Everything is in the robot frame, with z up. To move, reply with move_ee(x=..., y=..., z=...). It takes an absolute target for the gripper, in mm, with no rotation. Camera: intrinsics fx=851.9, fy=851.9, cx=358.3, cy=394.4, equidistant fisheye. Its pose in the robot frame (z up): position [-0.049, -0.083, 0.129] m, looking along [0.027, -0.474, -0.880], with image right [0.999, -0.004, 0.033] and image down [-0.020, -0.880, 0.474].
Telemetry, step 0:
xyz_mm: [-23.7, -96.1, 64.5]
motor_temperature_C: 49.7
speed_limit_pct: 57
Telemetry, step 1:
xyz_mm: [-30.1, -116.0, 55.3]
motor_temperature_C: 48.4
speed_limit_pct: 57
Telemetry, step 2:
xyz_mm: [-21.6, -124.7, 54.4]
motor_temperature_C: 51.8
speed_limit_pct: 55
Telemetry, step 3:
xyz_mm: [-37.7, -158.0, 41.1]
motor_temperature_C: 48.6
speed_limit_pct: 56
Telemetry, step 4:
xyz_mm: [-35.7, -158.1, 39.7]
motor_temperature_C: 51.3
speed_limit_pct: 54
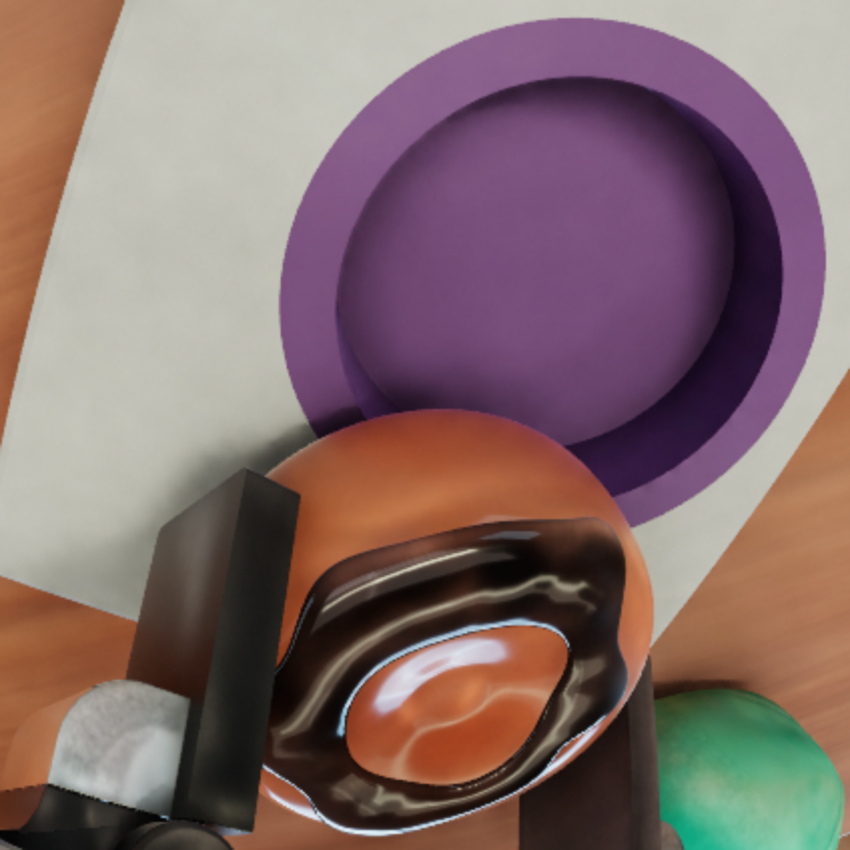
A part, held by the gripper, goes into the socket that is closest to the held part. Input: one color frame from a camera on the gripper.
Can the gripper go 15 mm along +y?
move_ee(x=-35.7, y=-143.1, z=39.7)
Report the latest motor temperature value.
51.3 C
